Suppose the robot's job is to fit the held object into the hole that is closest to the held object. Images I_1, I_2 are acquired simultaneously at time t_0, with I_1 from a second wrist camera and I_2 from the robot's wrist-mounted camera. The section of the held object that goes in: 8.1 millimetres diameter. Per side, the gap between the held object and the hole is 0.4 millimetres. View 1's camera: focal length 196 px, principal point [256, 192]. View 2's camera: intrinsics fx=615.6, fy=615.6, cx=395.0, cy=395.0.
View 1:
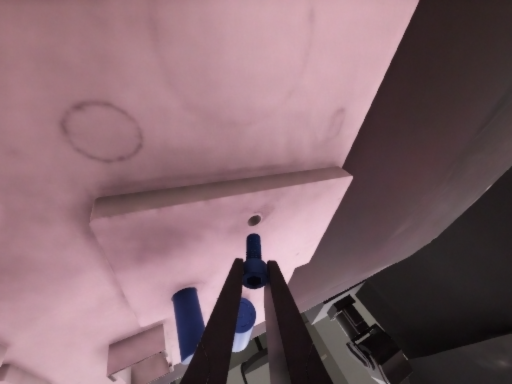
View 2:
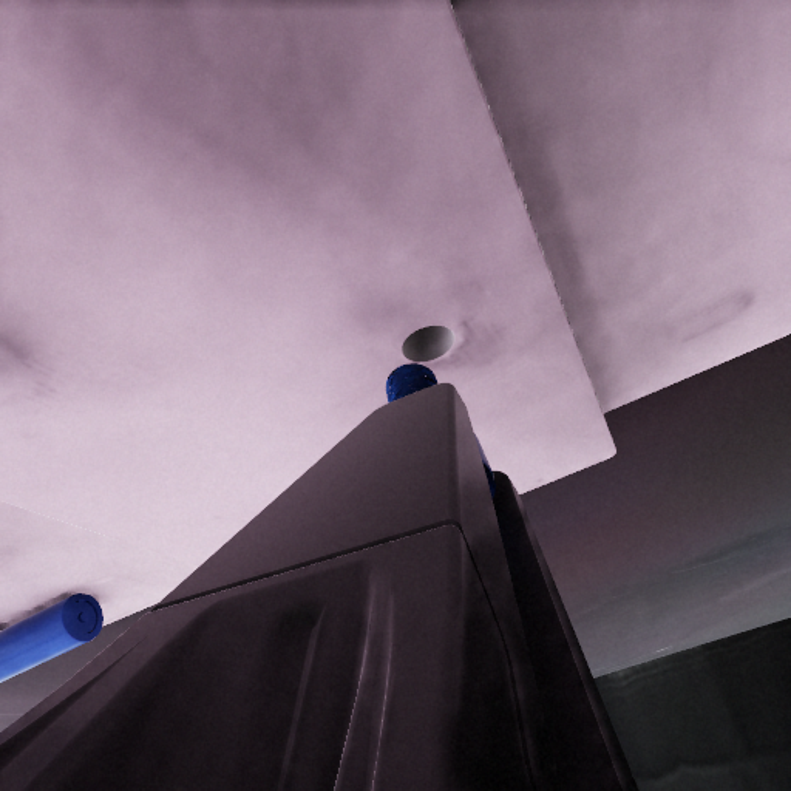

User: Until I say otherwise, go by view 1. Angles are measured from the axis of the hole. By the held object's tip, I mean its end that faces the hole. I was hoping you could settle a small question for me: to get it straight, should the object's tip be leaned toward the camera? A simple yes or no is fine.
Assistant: Yes
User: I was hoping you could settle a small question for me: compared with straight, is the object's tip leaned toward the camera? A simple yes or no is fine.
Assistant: No
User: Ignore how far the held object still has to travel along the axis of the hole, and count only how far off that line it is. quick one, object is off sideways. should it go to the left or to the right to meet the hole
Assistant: to the right
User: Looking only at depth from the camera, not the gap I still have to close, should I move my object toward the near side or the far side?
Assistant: Toward the near side.
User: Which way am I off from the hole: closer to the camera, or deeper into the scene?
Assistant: Deeper into the scene.
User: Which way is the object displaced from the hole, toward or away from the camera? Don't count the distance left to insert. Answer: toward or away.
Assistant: away
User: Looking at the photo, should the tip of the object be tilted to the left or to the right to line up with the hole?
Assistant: To the left.
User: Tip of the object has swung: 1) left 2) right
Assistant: 2
